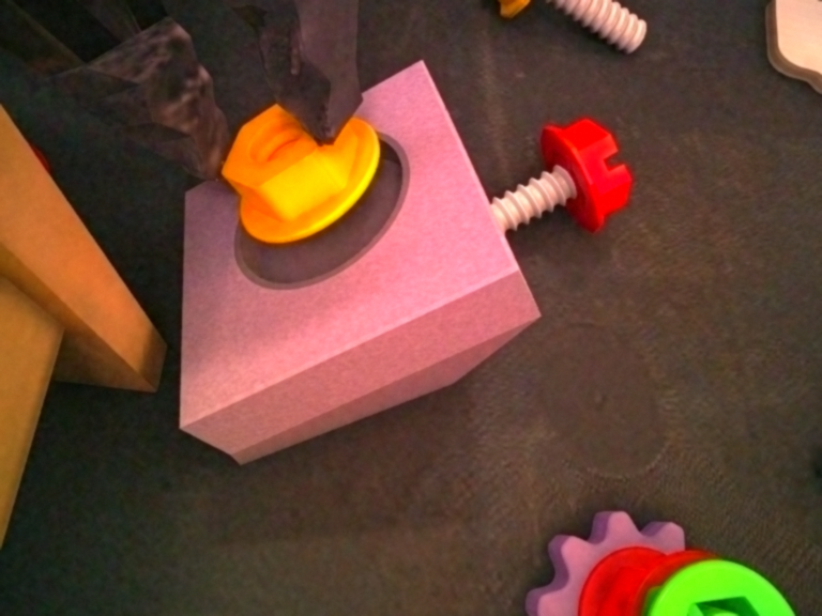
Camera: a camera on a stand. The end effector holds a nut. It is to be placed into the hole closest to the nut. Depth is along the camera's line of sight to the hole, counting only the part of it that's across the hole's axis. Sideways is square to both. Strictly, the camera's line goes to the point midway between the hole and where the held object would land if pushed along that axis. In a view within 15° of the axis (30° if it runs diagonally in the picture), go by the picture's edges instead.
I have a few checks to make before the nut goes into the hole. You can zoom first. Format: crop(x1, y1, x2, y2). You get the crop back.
crop(170, 60, 510, 400)
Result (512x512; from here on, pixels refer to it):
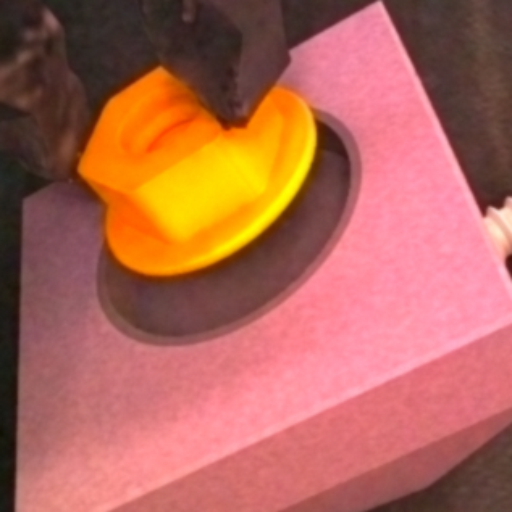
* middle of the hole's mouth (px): (222, 217)
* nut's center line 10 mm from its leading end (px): (171, 131)
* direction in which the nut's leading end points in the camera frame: [0.42, 0.52, 0.74]

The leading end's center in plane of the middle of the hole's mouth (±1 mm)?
no
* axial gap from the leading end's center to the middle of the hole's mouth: 3.2 mm
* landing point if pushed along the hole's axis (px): (223, 196)

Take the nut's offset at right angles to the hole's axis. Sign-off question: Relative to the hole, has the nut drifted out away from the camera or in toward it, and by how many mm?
Out away from the camera, 3.7 mm

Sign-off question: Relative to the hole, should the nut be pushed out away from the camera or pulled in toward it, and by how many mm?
In toward the camera, 3.7 mm

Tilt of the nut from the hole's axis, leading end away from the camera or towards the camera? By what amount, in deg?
2 degrees towards

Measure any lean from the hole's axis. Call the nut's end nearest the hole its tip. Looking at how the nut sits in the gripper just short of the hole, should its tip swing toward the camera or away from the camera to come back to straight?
Its tip should swing 2° away from the camera.
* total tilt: 2 degrees
